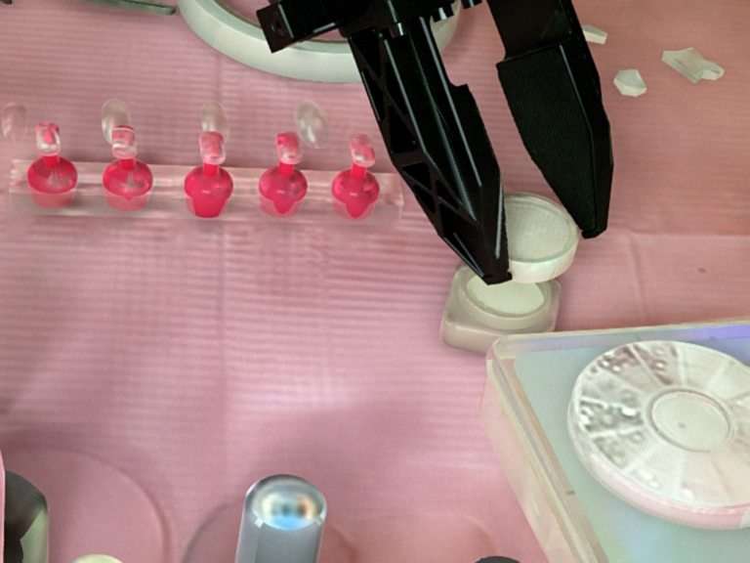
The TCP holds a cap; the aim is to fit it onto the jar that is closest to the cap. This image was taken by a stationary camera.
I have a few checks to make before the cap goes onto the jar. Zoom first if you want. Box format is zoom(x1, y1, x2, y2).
zoom(440, 180, 610, 350)
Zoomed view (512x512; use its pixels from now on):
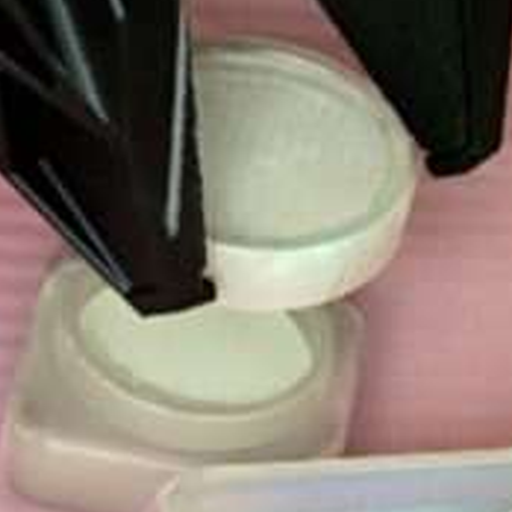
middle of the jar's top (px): (200, 323)
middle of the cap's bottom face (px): (239, 196)
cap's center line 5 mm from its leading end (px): (248, 154)
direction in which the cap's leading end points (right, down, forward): [-0.11, 0.74, 0.67]
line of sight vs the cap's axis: 50°
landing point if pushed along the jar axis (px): (221, 277)
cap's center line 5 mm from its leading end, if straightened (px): (249, 153)

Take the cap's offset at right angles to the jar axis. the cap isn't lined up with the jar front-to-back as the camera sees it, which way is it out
back, away from the camera

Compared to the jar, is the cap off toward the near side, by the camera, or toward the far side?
Toward the far side, 7.0 mm.

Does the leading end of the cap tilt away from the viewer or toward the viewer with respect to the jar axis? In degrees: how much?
2° away

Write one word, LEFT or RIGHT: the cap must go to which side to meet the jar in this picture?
LEFT
